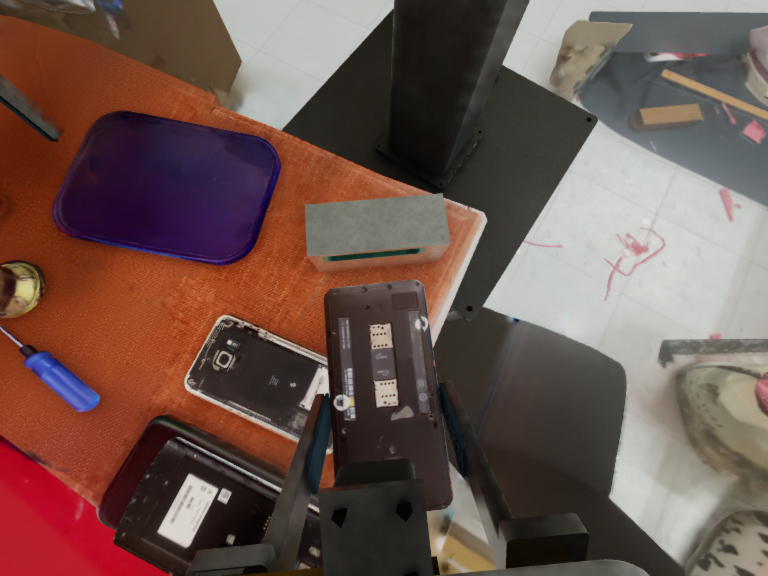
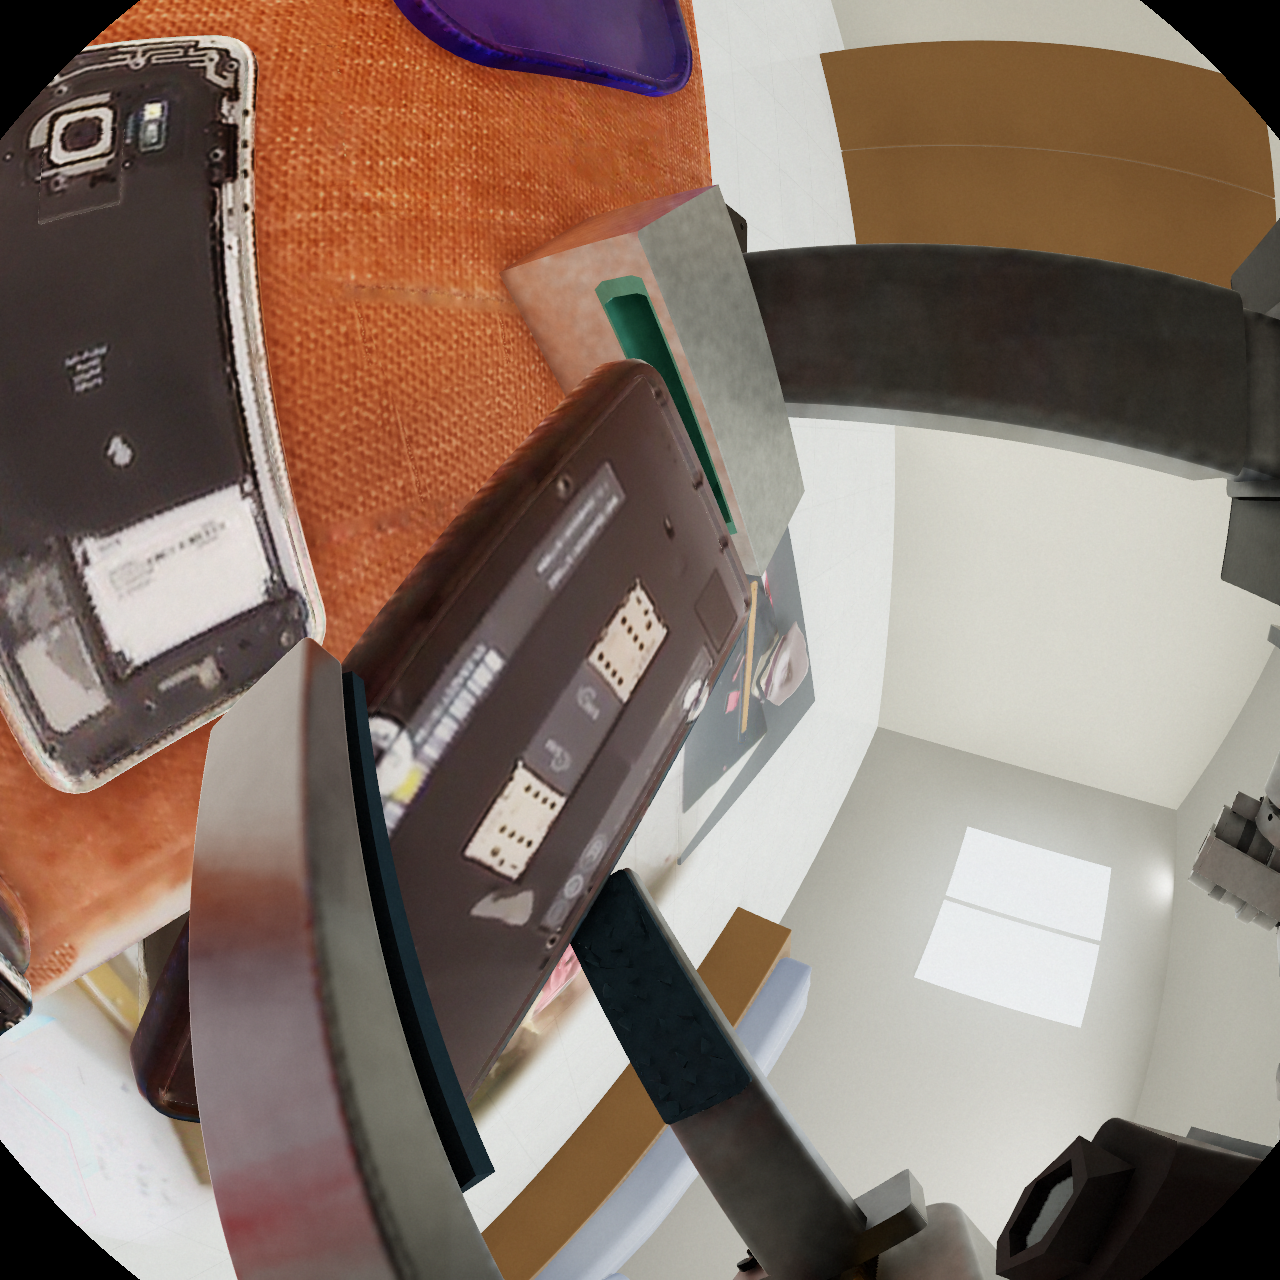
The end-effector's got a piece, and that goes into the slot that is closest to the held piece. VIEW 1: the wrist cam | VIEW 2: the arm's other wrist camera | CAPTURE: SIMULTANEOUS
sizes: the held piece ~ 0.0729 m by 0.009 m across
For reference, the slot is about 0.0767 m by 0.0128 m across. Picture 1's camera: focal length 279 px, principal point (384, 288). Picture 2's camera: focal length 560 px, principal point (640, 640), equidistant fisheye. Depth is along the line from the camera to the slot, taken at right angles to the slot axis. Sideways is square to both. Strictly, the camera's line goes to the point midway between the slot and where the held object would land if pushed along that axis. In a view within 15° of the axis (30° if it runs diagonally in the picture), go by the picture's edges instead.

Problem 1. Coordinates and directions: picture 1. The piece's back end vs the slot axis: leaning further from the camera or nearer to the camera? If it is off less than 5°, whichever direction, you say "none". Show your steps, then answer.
If it were straight, the piece would be seen about 77° from end-on
It's seen about 77° from end-on
Its back end leans 77 - 77 = 0°
Final answer: none

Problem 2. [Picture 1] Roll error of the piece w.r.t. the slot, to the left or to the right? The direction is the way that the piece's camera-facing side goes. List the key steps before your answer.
Across its leading end, its midline runs from (328, 289) to (417, 279)
Matched to the slot, that would run from (328, 289) to (417, 280)
So it's rolled about 2° to the left
Final answer: left

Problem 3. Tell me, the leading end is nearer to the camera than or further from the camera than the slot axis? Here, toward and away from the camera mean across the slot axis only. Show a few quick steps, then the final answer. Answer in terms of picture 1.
Picture 1: leading end at (373, 284), slot at (374, 255)
Picture 2: leading end at (698, 492), slot at (675, 421)
Let g be the gap along the axis, d the offset away from picture 1's camera, and s the offset to the right in picture 1
s ≈ -2.9 mm
In picture 1 it looks 21.4 mm out along the axis: 0.95 g + 0.33 d = 21.4
In picture 2 it looks 13.2 mm across the axis (right is positive): -0.65 d + 0.76 s = 13.2
Solving: g = 30.8 mm, d = -23.7 mm
Final answer: nearer

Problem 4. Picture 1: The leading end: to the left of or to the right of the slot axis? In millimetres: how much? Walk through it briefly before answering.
Leading end at (373, 284), slot at (374, 255)
Gap along the axis ≈ 30.8 mm
Pushed straight in, it lands at (369, 245)
Its miss has a component of 3.7 px to the left
Scale that way ≈ 1.25 px/mm
Offset = 3.7 / 1.25 = 3.0 mm
Final answer: left, 3.0 mm

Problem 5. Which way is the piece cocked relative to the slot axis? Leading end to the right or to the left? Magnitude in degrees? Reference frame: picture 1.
0°

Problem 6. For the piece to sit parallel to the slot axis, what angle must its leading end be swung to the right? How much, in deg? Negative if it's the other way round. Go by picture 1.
0
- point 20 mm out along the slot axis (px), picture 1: (376, 278)
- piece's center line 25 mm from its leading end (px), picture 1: (376, 318)
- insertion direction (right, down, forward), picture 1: [-0.10, -0.97, 0.21]
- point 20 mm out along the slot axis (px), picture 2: (639, 467)
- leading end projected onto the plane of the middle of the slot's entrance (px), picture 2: (751, 412)

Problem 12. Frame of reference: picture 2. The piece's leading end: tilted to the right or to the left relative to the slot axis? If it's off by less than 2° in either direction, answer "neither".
neither

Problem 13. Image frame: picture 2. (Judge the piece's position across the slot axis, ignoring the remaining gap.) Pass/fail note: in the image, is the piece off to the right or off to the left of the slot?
Off to the right

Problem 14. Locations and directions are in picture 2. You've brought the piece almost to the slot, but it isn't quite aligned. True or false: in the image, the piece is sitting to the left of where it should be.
False
